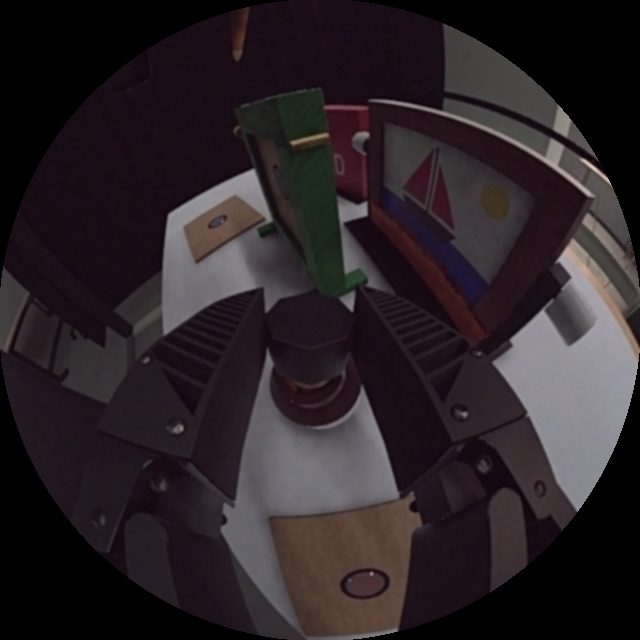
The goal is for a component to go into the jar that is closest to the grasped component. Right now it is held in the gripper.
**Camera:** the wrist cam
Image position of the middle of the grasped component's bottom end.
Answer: (309,370)
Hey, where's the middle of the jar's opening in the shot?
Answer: (306,368)
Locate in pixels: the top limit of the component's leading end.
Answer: (310,353)
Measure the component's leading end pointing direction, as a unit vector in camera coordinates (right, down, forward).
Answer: [-0.03, 0.80, 0.60]
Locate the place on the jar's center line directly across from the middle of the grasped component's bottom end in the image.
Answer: (303,363)
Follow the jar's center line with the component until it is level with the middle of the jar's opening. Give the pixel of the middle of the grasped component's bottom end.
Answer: (312,375)
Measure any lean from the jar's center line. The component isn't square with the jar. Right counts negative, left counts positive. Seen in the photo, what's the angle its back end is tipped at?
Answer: -10°
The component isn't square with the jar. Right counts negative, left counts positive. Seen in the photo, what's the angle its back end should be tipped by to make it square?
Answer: 10°
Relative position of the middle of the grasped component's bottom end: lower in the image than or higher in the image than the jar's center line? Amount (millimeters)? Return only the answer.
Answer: Lower, 3.5 mm
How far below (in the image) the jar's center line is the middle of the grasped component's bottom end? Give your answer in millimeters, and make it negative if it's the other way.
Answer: 3.5
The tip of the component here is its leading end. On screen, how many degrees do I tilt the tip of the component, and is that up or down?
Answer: 23°, up
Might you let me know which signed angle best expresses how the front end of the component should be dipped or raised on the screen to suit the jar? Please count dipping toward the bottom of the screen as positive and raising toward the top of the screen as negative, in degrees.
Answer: -23°
